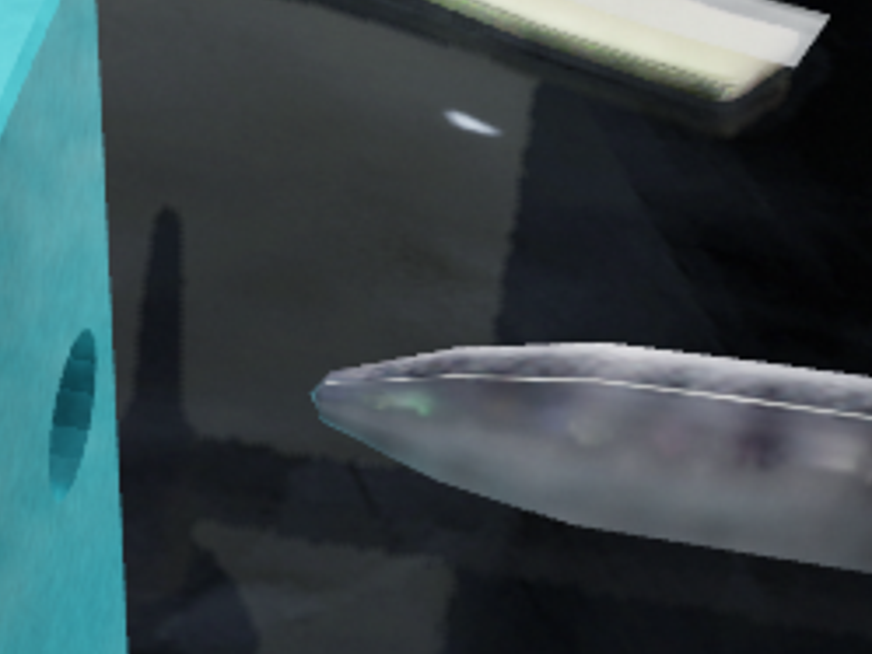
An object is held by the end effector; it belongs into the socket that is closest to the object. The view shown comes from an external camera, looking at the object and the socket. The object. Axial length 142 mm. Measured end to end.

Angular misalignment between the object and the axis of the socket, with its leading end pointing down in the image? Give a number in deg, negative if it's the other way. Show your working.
Leading end at (310, 394)
20 mm back along its center line: (654, 449)
If it were straight, that would be at (652, 456)
The difference has a component of 8.0 px up in the image
At about 17.36 px/mm, that's 8.0 / 17.36 = 0.5 mm
Its tail end leans asin(0.5 / 20) = 1° that way, so its leading end points down in the image
=> 1
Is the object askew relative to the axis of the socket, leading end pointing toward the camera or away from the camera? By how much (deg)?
0°
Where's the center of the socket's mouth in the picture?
(73, 415)
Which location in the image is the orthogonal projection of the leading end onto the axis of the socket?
(298, 458)
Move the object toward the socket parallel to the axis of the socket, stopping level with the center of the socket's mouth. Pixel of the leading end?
(84, 352)
